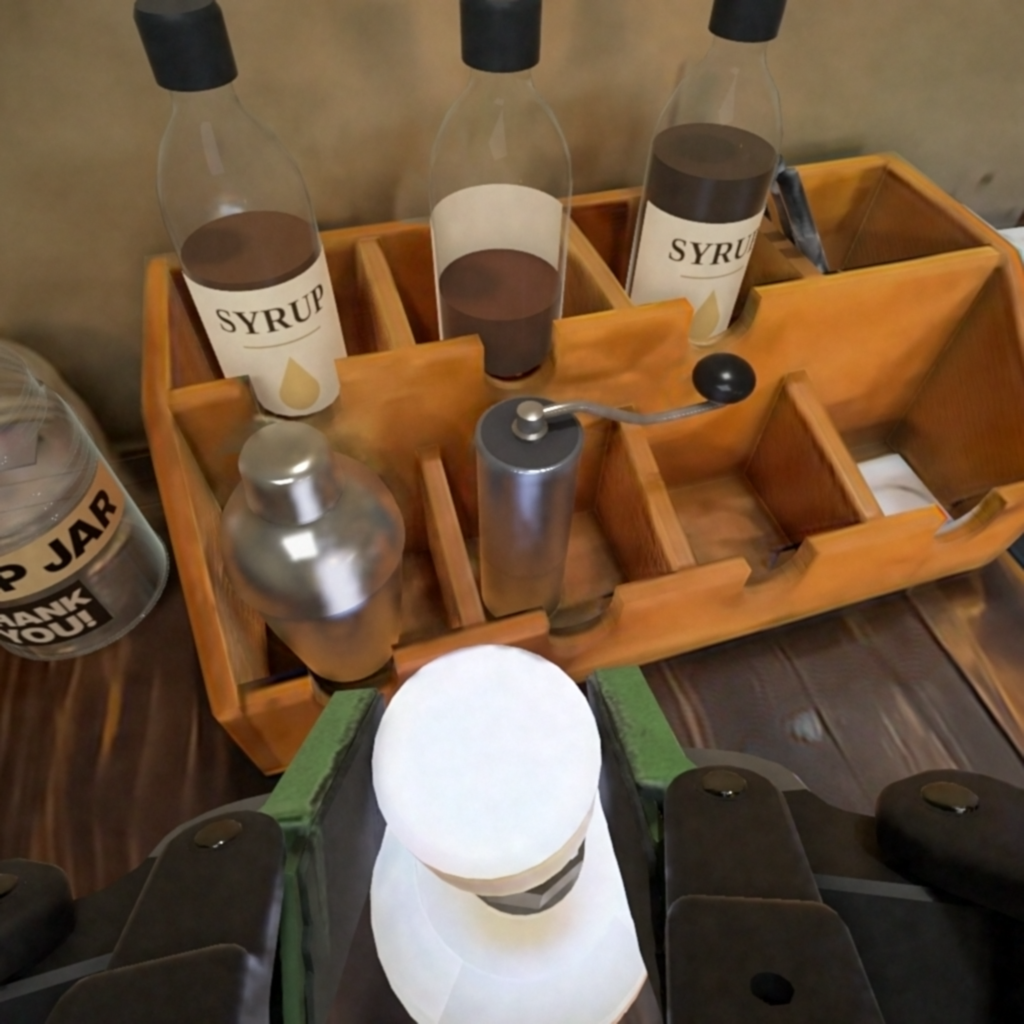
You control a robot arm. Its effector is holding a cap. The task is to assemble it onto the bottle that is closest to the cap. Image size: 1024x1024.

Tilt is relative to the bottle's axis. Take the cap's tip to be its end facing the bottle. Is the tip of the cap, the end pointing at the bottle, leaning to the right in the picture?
Yes
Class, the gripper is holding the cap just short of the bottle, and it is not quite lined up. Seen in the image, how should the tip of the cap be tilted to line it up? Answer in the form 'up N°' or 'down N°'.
down 2°
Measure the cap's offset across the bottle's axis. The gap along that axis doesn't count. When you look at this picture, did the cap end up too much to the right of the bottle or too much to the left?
left
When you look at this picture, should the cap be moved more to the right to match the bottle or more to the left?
right
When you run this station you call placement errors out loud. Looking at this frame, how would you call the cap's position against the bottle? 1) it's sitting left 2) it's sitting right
1
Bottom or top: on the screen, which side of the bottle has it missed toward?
bottom
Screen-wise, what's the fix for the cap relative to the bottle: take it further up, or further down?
Take it further up on the screen.
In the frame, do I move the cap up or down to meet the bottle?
up
